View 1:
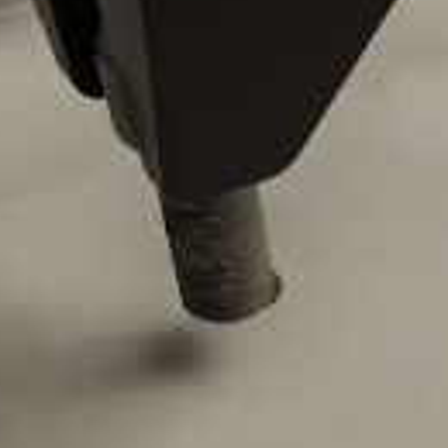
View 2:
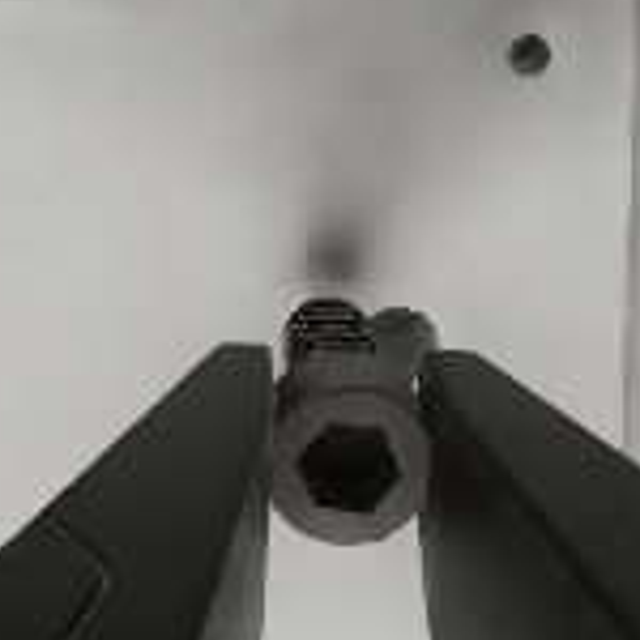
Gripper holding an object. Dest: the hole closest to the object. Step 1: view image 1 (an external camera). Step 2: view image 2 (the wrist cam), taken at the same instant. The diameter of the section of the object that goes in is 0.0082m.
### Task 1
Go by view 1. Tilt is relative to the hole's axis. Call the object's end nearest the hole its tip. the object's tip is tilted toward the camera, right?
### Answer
no

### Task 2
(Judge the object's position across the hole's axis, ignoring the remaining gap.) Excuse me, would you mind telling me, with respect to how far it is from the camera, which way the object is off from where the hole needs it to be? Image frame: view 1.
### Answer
Too near the camera

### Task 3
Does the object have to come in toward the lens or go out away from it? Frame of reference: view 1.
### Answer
out

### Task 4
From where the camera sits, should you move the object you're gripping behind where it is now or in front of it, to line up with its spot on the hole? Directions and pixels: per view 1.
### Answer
Behind

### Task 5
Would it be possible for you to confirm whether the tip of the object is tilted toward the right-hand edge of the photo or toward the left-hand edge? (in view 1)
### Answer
It is tilted toward the right-hand edge.

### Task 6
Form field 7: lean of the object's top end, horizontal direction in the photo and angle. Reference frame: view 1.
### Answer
Left, 10°

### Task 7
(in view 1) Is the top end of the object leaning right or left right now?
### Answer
Left
